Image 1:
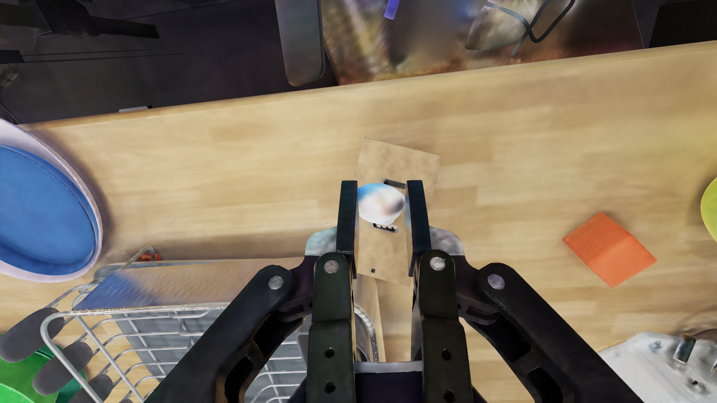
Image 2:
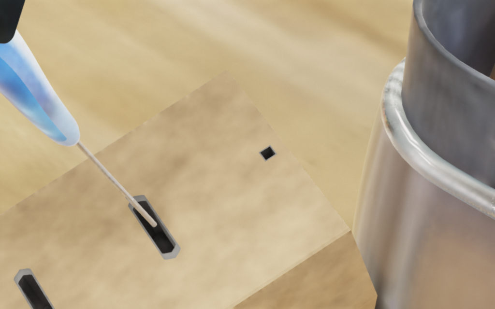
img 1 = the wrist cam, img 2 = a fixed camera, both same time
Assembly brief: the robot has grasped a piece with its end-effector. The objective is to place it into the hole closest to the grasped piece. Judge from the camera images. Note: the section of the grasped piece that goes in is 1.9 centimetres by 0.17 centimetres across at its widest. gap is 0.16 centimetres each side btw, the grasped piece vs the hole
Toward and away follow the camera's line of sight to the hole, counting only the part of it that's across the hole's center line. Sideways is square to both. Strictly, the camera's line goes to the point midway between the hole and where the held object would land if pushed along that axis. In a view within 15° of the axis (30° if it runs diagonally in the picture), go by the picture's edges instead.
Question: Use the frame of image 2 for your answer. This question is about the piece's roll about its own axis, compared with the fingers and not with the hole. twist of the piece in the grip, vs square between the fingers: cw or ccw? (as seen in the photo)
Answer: cw
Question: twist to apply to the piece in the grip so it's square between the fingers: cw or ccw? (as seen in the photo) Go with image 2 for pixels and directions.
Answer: ccw
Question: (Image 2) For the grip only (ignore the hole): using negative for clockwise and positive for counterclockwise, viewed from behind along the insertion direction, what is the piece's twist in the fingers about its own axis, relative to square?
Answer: -7.5°
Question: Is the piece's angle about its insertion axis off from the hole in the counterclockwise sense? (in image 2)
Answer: Yes.
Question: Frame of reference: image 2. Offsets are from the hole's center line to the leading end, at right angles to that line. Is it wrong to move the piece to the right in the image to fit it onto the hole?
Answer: No
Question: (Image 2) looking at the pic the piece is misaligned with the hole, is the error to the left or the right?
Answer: to the left
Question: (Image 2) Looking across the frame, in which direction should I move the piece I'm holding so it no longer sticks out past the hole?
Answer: To the right.
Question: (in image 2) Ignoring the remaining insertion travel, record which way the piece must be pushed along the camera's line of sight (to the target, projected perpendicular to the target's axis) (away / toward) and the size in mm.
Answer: Toward, 2 mm
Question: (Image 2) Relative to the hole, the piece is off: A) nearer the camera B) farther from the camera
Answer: B
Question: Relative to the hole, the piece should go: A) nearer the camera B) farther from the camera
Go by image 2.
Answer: A
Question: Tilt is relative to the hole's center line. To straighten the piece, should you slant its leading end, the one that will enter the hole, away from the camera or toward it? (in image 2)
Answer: toward
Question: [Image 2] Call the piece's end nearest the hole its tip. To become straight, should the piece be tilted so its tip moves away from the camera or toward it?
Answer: It should be tilted so its tip moves toward the camera.
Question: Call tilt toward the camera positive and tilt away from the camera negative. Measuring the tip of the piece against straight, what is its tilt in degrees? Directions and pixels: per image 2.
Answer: -5.3°
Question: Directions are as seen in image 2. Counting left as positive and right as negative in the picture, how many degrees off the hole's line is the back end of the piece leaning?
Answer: 6.7°
